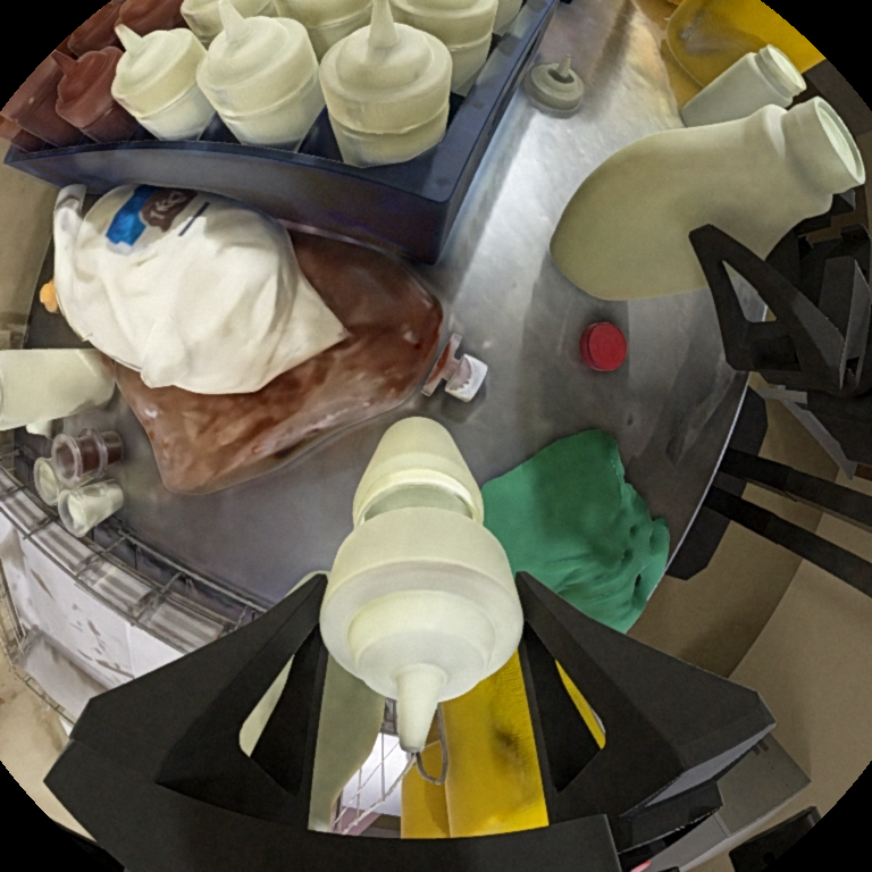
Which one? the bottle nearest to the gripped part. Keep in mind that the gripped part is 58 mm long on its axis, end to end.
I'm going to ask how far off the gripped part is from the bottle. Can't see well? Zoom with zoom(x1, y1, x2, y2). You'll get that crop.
zoom(170, 360, 680, 870)
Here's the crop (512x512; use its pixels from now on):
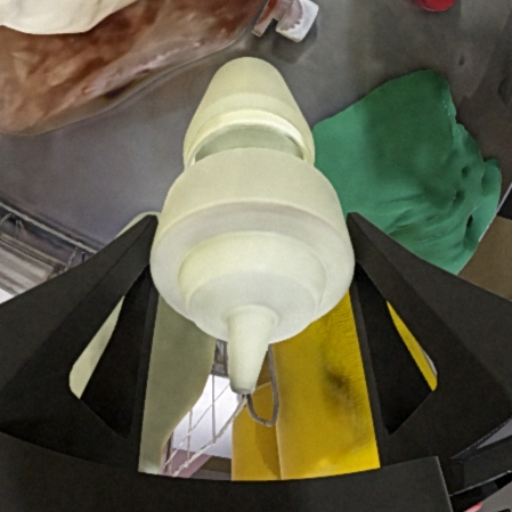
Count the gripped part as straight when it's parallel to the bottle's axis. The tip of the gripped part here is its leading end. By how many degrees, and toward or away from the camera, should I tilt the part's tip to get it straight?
7 degrees, away from the camera.
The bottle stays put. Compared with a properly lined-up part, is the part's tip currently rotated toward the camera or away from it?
The tip is rotated 7° toward the camera.
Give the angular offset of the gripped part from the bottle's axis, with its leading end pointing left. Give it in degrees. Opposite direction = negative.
-2
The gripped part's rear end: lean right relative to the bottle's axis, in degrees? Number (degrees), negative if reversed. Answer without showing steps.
-2
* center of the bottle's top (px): [249, 184]
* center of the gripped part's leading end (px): [252, 224]
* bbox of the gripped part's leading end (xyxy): [164, 147, 340, 281]
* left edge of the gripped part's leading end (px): [164, 222]
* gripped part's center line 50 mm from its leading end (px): [252, 369]
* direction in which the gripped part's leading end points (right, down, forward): [-0.03, -0.30, 0.95]
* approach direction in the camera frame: [-0.05, -0.17, 0.98]
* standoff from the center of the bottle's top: 27.2 mm
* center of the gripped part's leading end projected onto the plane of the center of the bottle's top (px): [250, 185]
